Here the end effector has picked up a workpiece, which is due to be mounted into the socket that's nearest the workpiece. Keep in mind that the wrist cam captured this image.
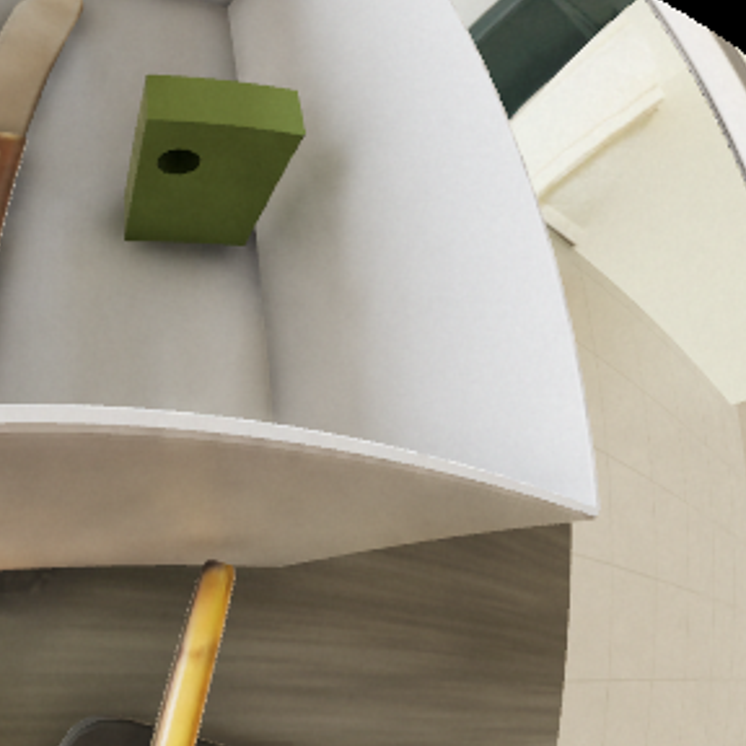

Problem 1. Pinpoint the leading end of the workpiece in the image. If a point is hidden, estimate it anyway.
(220, 564)
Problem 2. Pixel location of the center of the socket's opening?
(178, 162)
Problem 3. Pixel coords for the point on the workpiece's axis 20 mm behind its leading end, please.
(196, 652)
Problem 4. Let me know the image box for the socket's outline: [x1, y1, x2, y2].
[156, 149, 200, 174]
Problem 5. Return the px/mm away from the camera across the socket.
2.3
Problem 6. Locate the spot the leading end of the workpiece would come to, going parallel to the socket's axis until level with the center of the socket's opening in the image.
(193, 161)
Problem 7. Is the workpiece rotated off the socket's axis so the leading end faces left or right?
Right
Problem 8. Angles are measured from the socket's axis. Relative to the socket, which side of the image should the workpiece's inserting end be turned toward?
Left
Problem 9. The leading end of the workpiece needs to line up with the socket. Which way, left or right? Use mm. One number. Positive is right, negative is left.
-3.7
